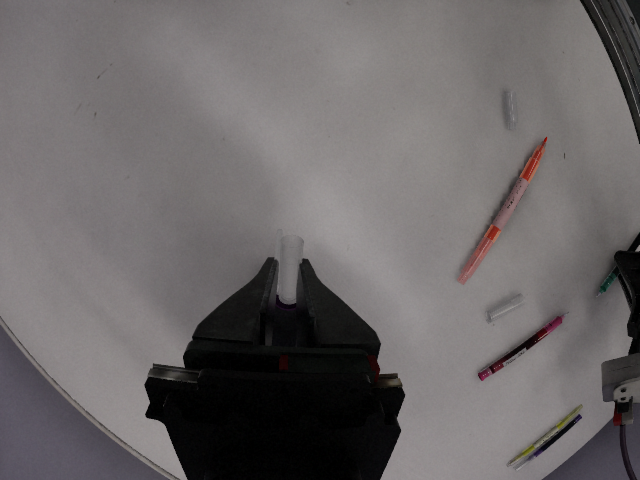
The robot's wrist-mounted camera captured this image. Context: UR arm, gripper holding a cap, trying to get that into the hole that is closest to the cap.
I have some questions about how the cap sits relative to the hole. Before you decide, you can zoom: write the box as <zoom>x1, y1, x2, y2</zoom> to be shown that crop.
<zoom>220, 210, 360, 350</zoom>
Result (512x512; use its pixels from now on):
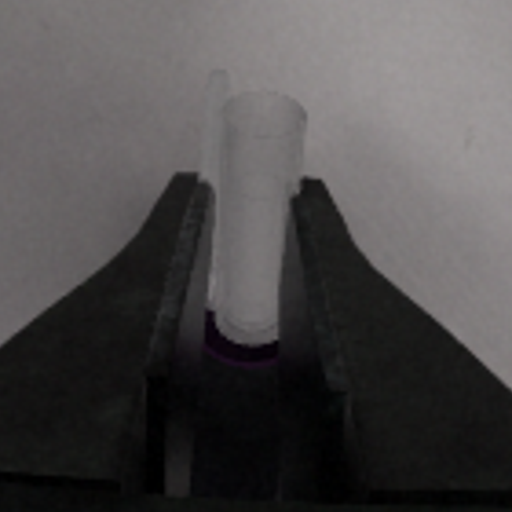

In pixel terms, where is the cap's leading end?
[241, 316]

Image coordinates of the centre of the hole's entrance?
[237, 328]

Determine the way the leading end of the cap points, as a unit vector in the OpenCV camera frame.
[-0.11, 0.82, 0.55]

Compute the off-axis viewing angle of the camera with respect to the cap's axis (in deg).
46

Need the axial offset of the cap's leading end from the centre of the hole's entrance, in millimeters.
2

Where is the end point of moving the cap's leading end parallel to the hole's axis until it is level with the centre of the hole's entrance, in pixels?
[240, 325]

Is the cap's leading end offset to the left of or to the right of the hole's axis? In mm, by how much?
0 mm

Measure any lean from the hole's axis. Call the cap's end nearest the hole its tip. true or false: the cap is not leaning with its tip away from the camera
false

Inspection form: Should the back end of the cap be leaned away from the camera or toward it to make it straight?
The back end should be leaned 4° away from the camera.
